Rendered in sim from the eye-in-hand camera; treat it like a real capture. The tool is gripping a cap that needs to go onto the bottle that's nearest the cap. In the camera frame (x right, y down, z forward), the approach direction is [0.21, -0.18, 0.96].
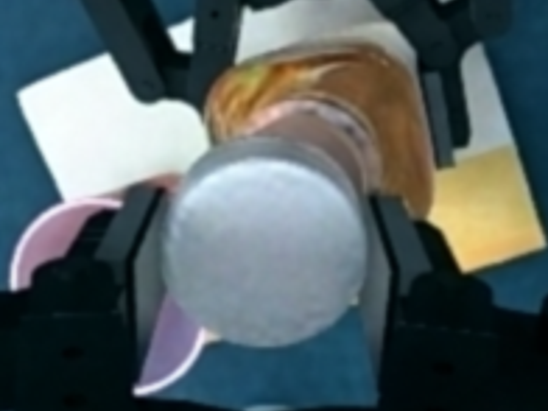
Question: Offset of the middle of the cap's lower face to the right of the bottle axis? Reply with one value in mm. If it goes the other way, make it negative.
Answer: -2.0
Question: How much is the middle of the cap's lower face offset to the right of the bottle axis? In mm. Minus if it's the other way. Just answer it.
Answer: -2.0
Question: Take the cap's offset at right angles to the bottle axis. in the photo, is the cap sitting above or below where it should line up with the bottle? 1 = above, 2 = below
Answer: 2
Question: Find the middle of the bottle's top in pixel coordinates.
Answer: (294, 190)
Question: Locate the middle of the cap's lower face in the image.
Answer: (265, 224)
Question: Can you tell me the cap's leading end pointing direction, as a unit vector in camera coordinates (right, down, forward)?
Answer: [0.02, -0.28, 0.96]
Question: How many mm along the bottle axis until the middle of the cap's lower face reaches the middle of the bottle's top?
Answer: 23.0 mm
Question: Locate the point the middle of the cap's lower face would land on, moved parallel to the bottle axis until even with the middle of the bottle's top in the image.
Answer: (286, 196)
